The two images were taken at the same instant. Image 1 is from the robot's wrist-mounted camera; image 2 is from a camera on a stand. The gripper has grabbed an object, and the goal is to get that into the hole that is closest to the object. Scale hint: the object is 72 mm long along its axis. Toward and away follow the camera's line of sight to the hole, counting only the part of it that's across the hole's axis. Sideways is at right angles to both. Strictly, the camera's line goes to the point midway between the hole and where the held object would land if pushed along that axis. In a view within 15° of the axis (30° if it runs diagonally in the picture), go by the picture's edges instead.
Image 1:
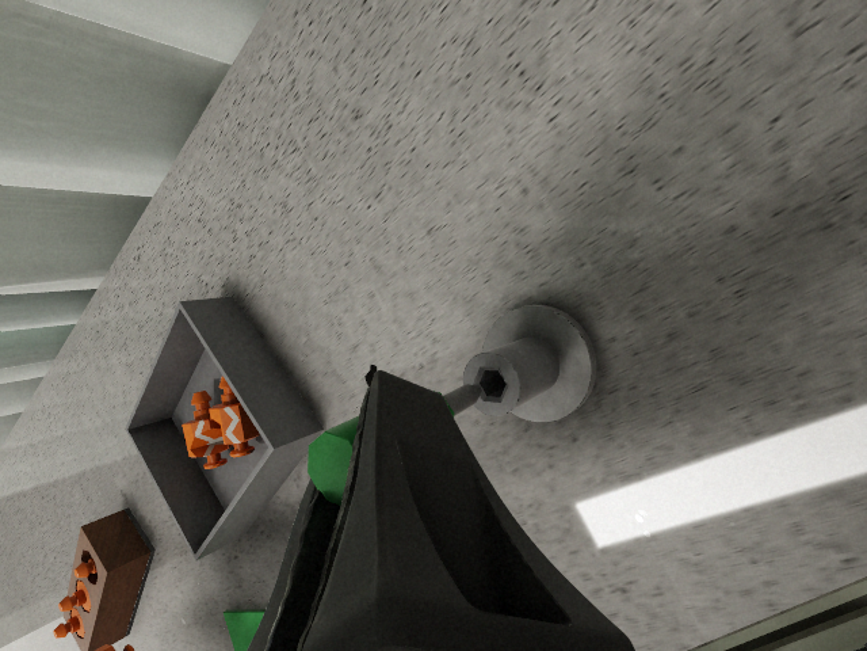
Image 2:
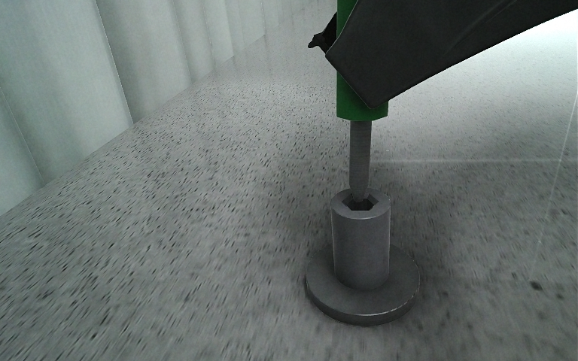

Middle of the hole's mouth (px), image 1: x=490, y=384
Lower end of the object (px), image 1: x=477, y=389
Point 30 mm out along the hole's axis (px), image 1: x=440, y=407
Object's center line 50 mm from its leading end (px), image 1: x=392, y=437
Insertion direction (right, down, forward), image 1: [0.57, -0.13, 0.81]
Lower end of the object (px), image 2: x=358, y=200
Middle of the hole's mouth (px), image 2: x=360, y=201
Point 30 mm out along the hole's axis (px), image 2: x=358, y=125
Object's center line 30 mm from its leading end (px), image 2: x=361, y=120
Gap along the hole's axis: 2.7 mm
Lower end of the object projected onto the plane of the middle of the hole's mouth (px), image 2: x=358, y=207
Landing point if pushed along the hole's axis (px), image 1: x=481, y=387

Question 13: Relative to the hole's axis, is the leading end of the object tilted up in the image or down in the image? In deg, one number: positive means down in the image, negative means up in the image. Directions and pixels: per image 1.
-2

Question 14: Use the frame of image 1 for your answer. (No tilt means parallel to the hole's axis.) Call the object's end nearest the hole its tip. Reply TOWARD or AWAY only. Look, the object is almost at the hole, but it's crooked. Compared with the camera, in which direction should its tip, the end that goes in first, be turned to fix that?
TOWARD

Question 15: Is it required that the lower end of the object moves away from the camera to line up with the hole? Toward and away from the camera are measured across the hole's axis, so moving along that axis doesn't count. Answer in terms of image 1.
No

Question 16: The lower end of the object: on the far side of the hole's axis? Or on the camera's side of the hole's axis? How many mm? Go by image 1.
Far side, 3.7 mm

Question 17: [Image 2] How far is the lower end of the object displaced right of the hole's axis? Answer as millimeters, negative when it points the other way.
-0.6

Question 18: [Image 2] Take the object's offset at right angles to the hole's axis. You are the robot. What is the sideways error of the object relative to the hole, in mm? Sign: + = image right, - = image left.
-0.6 mm

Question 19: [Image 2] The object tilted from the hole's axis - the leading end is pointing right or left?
Left

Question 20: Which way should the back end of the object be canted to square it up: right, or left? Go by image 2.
It should be canted left.
